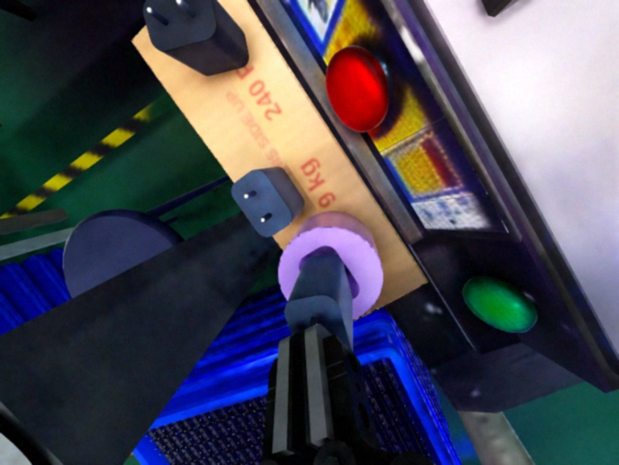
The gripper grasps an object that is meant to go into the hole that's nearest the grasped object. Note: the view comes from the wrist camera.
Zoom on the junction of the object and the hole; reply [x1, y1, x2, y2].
[260, 200, 400, 340]
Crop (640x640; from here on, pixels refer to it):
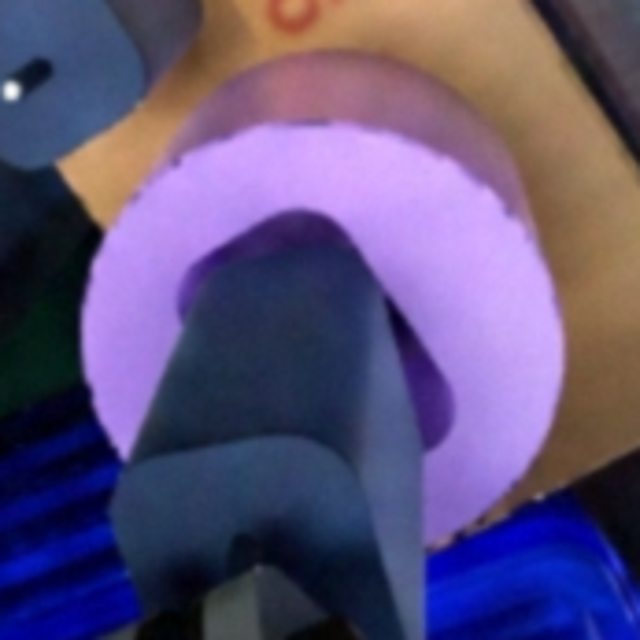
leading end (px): (310, 377)
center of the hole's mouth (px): (315, 355)
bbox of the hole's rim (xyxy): [176, 209, 456, 493]
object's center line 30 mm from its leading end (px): (287, 508)
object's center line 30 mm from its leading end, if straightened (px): (290, 501)
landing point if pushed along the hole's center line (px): (310, 374)
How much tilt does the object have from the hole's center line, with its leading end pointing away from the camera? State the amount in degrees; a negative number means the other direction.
-2
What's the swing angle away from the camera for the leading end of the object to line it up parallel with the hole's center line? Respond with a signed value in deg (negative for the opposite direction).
2
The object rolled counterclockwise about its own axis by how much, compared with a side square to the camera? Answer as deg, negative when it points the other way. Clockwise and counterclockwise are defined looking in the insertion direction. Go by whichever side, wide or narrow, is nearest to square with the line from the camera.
24
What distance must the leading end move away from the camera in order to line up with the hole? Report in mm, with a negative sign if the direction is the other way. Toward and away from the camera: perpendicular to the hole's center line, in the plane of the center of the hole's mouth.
-2.7
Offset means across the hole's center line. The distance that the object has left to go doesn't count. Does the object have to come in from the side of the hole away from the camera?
Yes
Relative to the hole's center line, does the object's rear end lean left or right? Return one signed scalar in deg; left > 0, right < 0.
0
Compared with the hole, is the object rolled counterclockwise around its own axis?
no
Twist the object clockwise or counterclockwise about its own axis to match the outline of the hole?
counterclockwise
